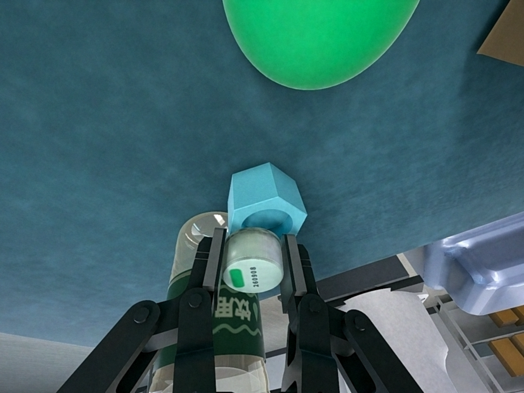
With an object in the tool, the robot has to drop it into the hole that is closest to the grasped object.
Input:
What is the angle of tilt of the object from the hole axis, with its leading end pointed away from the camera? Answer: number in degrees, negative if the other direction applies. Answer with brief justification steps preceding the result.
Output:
If it were straight, the object would be seen about 56° from end-on
It's seen about 50° from end-on
Its tail end leans 56 - 50 = 6° toward the camera, so its leading end points away from the camera
Final answer: 6

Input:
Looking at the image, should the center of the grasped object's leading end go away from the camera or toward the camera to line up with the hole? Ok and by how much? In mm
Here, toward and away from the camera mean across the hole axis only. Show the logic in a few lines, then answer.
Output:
Leading end at (253, 247), hole at (267, 227)
Gap along the axis ≈ 18.8 mm
Pushed straight in, it lands at (250, 222)
Its miss has a component of 7.0 px toward the camera
Scale that way ≈ 0.95 px/mm
Offset = 7.0 / 0.95 = 7.4 mm
Final answer: Away, 7.4 mm

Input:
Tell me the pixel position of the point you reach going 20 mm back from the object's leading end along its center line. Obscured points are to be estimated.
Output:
(252, 277)

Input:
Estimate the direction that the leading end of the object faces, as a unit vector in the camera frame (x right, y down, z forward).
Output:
[-0.02, -0.60, 0.80]

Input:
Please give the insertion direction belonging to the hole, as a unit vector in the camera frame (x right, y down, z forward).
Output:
[-0.12, -0.68, 0.72]

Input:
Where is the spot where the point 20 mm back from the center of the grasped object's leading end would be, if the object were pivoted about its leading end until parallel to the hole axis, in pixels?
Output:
(256, 279)
